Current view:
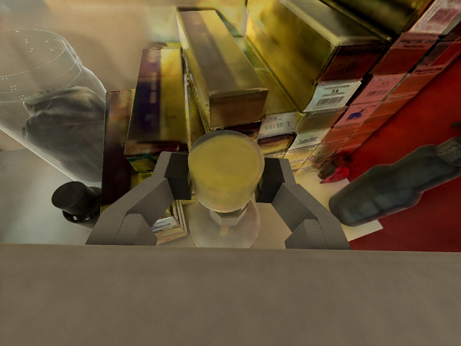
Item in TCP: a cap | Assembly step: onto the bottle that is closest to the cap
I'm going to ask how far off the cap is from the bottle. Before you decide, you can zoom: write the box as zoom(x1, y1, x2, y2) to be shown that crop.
zoom(150, 130, 280, 260)
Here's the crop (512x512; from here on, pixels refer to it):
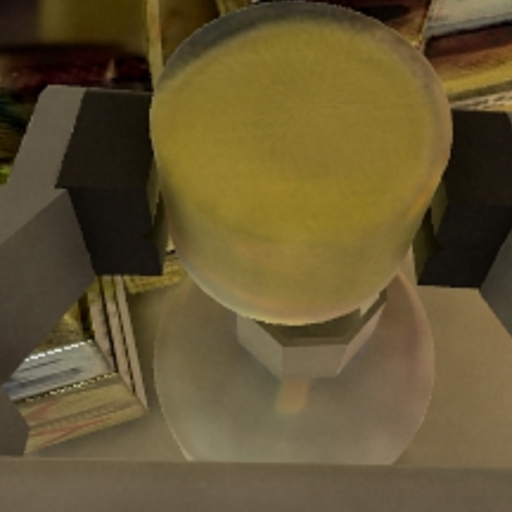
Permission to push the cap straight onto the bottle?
No. Move the cap 4 mm to the right and 3 mm further from the camera. Then push it straight on.
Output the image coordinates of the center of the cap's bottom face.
(291, 211)
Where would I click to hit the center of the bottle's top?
(310, 273)
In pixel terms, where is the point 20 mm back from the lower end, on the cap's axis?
(301, 129)
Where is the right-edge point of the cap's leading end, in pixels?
(411, 229)
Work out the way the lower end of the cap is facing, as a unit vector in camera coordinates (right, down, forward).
[-0.08, 0.53, 0.84]
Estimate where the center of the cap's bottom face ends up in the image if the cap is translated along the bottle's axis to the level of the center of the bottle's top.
(284, 285)
